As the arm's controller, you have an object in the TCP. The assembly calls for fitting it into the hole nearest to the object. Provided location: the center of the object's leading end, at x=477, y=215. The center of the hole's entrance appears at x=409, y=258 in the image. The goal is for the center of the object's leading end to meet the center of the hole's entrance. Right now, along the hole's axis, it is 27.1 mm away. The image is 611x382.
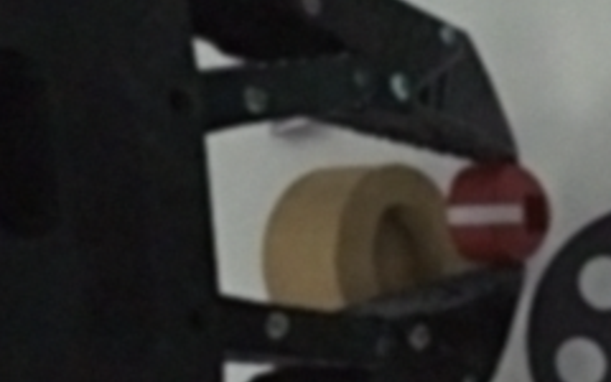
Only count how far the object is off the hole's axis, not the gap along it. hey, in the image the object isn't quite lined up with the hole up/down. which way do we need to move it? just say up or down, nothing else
down

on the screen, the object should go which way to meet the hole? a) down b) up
a

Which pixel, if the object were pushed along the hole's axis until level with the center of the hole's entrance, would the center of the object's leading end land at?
x=404, y=217

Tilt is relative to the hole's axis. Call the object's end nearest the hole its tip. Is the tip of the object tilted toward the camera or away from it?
away

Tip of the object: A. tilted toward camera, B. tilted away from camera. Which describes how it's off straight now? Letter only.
B

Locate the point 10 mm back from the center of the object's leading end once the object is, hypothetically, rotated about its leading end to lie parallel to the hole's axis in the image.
x=505, y=213

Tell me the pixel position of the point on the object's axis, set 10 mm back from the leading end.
x=503, y=213
